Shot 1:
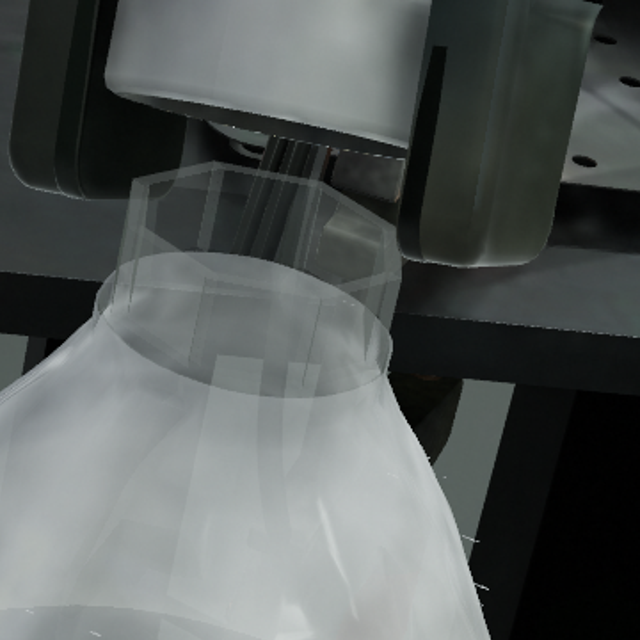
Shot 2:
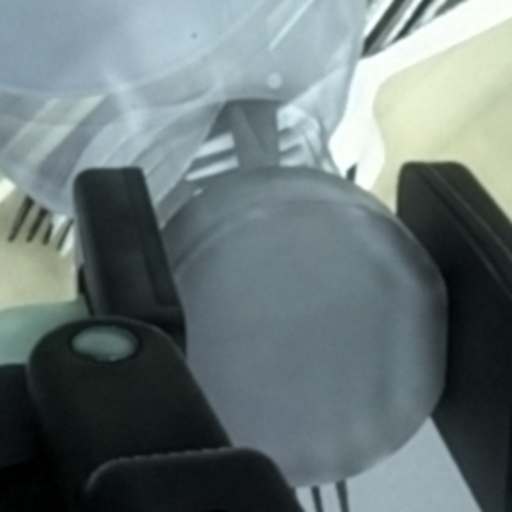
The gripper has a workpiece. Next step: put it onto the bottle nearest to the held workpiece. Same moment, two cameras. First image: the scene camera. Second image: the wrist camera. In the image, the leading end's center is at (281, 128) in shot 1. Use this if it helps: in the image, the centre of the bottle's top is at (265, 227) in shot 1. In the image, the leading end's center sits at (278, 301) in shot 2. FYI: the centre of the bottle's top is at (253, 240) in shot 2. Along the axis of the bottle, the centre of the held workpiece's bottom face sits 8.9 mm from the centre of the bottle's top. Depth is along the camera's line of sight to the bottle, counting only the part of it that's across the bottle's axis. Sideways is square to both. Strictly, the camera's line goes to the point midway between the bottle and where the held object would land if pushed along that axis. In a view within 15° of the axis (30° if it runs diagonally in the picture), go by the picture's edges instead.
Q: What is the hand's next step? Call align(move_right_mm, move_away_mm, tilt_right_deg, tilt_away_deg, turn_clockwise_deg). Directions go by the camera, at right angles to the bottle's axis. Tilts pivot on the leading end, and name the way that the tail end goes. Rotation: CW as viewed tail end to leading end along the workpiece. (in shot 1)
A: align(0.4, 0.0, 1, -26, 0)
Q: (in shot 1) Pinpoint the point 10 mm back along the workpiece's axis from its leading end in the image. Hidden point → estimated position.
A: (305, 6)
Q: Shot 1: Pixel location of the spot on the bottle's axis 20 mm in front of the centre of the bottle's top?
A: (313, 3)
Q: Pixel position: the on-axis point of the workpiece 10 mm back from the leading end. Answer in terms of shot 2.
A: (298, 339)
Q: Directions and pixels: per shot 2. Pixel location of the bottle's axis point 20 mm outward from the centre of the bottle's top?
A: (320, 382)
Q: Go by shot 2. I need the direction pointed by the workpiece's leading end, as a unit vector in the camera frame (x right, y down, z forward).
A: [-0.02, -0.18, 0.98]
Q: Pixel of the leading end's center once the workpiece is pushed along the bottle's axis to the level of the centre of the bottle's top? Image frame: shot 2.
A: (249, 242)
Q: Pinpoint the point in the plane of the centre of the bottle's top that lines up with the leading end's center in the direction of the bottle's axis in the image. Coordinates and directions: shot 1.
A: (261, 226)
